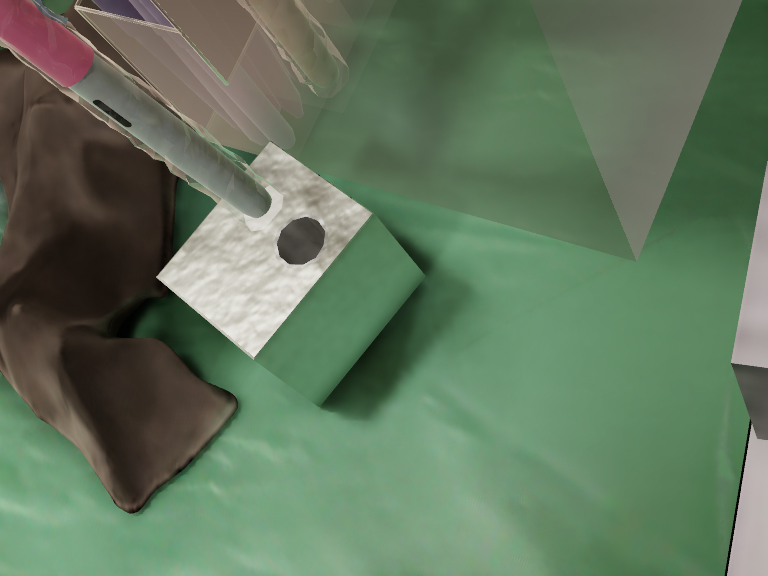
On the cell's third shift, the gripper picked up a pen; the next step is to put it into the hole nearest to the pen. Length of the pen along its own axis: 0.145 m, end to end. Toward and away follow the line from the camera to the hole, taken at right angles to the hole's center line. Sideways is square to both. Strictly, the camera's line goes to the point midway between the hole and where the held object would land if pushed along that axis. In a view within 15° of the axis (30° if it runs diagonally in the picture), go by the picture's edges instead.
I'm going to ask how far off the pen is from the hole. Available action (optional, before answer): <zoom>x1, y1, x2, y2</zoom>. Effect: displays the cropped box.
<zoom>100, 40, 390, 330</zoom>
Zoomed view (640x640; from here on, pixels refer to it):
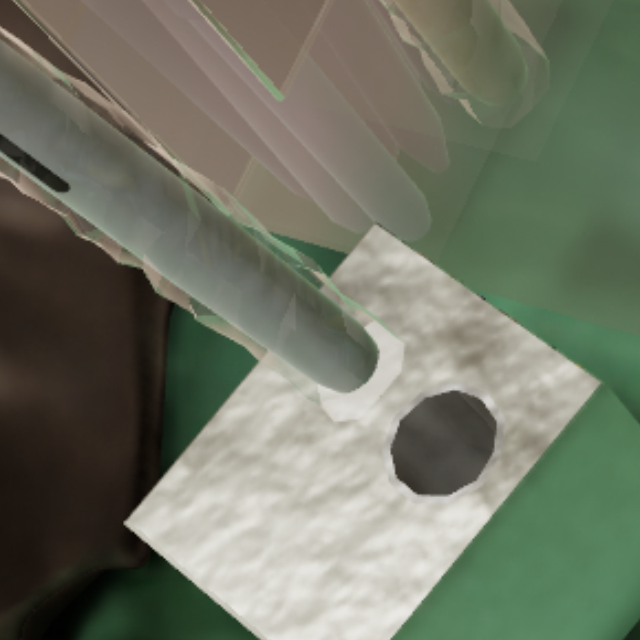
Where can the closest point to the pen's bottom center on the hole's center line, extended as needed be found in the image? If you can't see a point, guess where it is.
x=377, y=376
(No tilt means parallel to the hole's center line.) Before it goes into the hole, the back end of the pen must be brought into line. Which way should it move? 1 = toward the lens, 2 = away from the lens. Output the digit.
1
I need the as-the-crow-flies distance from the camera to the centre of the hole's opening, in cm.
40.8 cm
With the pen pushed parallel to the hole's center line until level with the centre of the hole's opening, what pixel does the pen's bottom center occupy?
x=427, y=437
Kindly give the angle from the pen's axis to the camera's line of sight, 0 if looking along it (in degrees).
52
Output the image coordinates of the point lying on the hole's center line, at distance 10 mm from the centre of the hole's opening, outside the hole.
x=417, y=416
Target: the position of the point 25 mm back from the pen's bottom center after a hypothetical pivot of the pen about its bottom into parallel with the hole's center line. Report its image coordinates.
x=282, y=293
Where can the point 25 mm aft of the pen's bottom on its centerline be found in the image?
x=245, y=283
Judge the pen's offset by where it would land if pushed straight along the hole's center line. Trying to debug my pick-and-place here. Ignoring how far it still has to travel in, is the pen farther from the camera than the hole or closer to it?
Farther
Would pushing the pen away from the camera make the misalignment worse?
Yes
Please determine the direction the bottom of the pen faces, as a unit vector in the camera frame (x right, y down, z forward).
[0.57, 0.43, 0.70]
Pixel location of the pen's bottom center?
x=360, y=370
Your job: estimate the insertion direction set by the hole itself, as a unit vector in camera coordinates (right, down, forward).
[0.34, 0.36, 0.87]
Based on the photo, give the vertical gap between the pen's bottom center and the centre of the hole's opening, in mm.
24.2
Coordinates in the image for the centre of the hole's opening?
x=443, y=443
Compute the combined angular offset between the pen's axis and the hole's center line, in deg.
17
